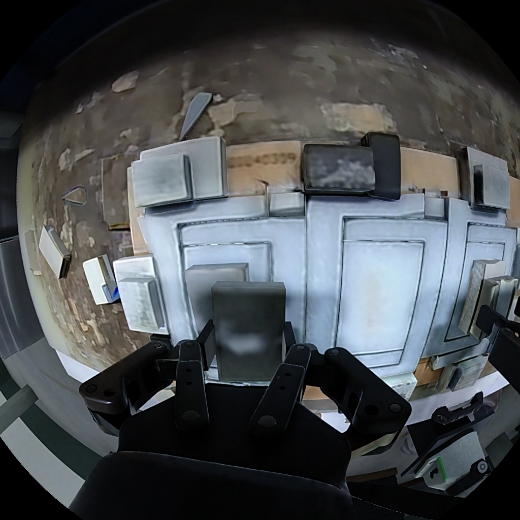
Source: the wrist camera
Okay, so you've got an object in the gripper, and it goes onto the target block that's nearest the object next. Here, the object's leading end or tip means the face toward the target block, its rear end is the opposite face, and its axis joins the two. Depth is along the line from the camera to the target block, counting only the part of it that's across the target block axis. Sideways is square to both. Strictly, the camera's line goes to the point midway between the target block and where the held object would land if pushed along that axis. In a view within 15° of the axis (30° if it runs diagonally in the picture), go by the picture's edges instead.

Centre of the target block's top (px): [219, 315]
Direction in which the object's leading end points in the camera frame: [0.03, -0.15, 0.99]

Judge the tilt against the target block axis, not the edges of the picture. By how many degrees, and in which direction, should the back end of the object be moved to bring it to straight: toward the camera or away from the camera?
7°, away from the camera

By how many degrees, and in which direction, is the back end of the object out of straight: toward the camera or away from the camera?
7°, toward the camera
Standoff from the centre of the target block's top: 11.7 mm

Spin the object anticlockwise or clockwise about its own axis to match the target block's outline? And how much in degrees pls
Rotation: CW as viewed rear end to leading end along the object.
3° anticlockwise
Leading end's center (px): [250, 329]

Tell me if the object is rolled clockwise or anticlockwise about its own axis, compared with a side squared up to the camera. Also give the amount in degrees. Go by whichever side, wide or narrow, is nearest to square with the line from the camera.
9° anticlockwise
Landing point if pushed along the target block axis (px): [253, 322]

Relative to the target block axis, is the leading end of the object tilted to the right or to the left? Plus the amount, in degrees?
3° left

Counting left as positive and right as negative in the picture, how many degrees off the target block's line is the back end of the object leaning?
-3°
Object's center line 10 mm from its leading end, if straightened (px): [248, 336]

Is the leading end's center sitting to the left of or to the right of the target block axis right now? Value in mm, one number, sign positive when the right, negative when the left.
28.1

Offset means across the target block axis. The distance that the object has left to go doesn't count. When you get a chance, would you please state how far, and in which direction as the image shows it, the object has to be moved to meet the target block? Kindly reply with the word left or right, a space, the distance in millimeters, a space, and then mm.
left 28.1 mm
